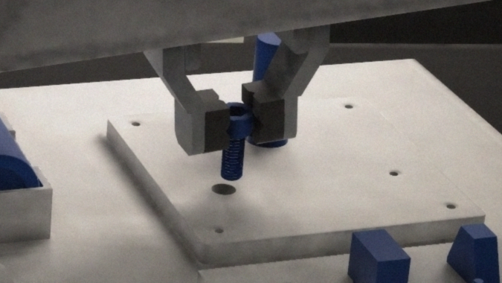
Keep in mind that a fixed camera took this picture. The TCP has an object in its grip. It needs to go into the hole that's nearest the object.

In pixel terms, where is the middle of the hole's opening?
(223, 189)
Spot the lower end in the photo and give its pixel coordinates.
(231, 175)
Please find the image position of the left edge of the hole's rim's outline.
(211, 187)
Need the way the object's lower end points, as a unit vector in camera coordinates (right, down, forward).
[-0.05, 0.84, 0.54]
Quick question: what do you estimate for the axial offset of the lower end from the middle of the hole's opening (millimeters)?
4.6
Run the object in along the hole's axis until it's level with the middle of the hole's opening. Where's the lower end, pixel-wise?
(230, 186)
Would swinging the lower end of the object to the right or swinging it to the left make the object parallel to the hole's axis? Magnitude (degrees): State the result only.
1° left
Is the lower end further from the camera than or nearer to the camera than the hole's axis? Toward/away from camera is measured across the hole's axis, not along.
further
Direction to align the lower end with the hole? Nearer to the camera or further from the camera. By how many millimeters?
2.3 mm nearer
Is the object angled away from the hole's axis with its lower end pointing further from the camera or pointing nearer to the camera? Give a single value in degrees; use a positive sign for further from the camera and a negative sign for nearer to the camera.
10
